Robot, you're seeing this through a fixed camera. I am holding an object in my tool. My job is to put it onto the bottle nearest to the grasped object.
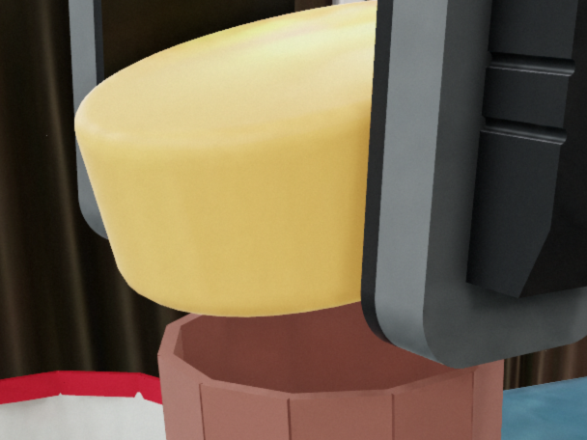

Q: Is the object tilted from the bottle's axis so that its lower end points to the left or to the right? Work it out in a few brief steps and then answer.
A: Lower end at (324, 232)
10 mm back along its center line: (301, 126)
If it were straight, that would be at (321, 121)
The difference has a component of 20.0 px to the left
At about 11.32 px/mm, that's 20.0 / 11.32 = 1.8 mm
Its rear end leans asin(1.8 / 10) = 10° that way, so its lower end points to the right
Answer: Right
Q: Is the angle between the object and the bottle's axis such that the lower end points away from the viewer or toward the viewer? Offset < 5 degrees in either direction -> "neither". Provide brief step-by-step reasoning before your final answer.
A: If it were straight, the object would be seen about 76° from end-on
It's seen about 69° from end-on
Its rear end leans 76 - 69 = 7° toward the viewer, so its lower end points away from the viewer
Answer: Away
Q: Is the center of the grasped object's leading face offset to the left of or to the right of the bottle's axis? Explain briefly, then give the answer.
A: Lower end at (324, 232), bottle at (333, 330)
Gap along the axis ≈ 9.7 mm
Pushed straight on, it lands at (326, 330)
Its miss has a component of 6.3 px to the left
Scale that way ≈ 10.32 px/mm
Offset = 6.3 / 10.32 = 0.6 mm
Answer: Left
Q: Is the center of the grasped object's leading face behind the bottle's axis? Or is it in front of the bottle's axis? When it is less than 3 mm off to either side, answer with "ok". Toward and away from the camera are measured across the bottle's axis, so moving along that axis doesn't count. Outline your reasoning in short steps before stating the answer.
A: Lower end at (324, 232), bottle at (333, 330)
Gap along the axis ≈ 9.7 mm
Pushed straight on, it lands at (326, 330)
Its miss has a component of 0.6 px away from the viewer
Scale that way ≈ 3.47 px/mm
Offset = 0.6 / 3.47 = 0.2 mm
Answer: ok
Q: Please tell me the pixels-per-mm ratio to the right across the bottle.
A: 10.3
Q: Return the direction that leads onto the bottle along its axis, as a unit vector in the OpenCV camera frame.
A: [-0.01, 0.91, 0.41]
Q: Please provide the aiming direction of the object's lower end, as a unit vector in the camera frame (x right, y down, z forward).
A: [0.16, 0.83, 0.53]
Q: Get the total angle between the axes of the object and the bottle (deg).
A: 13 degrees
